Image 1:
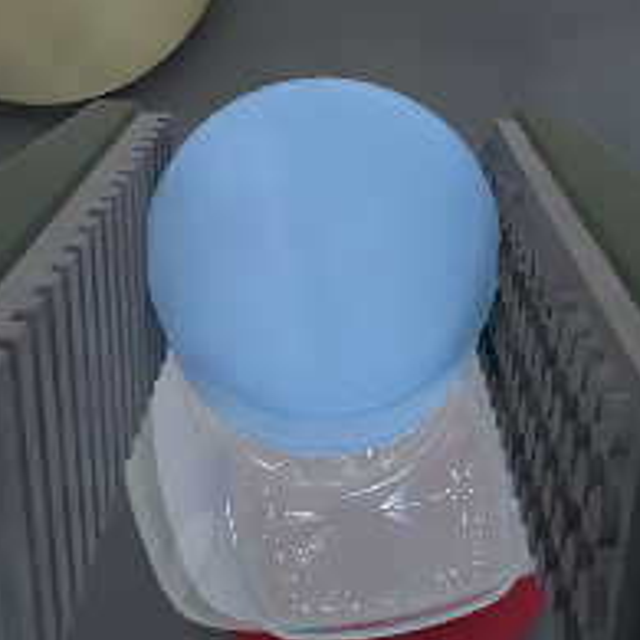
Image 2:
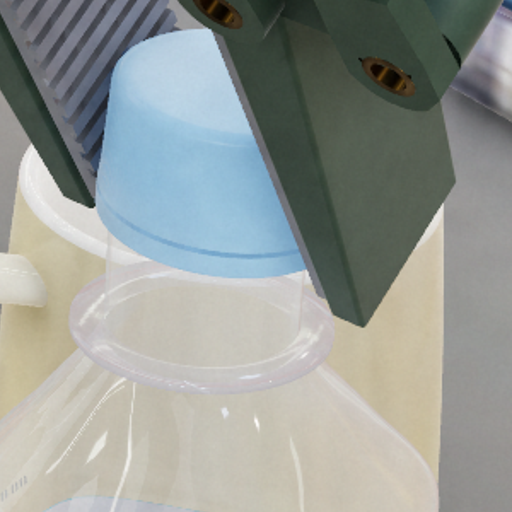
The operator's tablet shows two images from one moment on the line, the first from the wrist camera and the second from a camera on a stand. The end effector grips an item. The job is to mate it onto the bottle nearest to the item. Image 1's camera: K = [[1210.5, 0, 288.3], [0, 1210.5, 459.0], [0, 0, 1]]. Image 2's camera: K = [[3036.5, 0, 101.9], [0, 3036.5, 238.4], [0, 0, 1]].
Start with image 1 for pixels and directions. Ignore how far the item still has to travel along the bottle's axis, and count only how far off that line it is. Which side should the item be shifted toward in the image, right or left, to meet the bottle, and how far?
Left, 1.0 mm
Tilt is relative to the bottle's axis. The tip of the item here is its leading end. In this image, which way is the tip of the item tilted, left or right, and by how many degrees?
Left, 4 degrees
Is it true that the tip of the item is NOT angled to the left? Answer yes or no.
no
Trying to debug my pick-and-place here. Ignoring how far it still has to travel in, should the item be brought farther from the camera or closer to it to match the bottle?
Closer
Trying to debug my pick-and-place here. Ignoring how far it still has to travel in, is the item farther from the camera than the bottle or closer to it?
Farther
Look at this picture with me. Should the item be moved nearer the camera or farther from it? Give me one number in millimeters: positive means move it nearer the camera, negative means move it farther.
+1.6 mm
